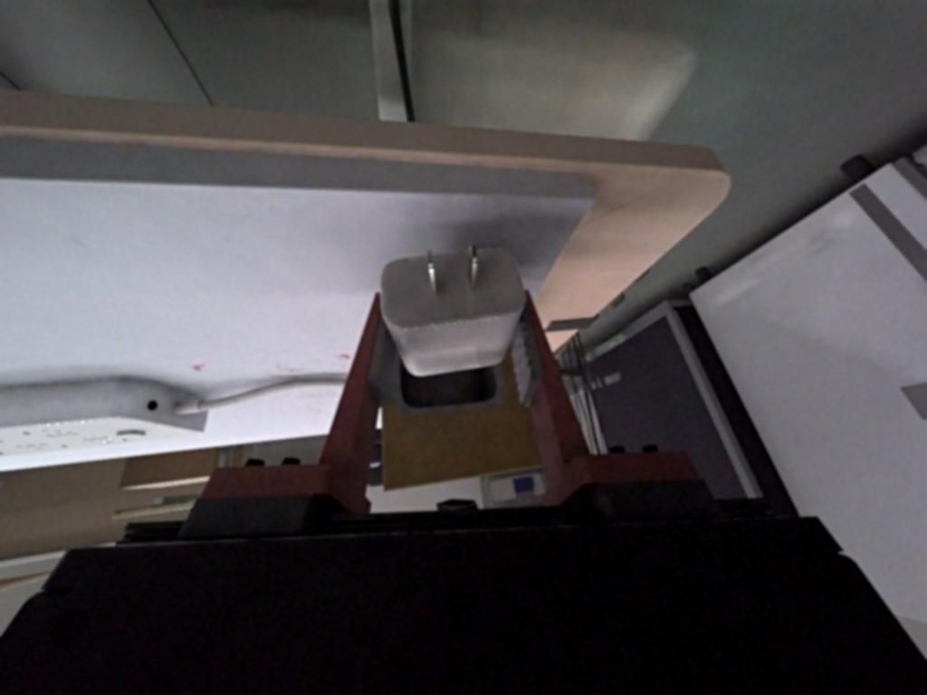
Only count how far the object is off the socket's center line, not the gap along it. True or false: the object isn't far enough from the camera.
False

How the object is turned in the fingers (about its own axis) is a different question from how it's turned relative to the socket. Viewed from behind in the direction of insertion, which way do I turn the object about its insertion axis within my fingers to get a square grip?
Clockwise

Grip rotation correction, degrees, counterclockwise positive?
-7.6°

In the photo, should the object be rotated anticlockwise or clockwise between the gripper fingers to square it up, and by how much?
It should be rotated 7.6° clockwise between the fingers.

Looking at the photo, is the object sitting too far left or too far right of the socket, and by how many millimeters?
Too far left, 4 mm

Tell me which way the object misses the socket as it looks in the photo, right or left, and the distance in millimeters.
Left, 4 millimeters

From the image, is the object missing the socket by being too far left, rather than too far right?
Yes

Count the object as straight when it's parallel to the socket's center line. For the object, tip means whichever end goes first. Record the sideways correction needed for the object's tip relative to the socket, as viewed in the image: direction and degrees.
Left, 9.0°
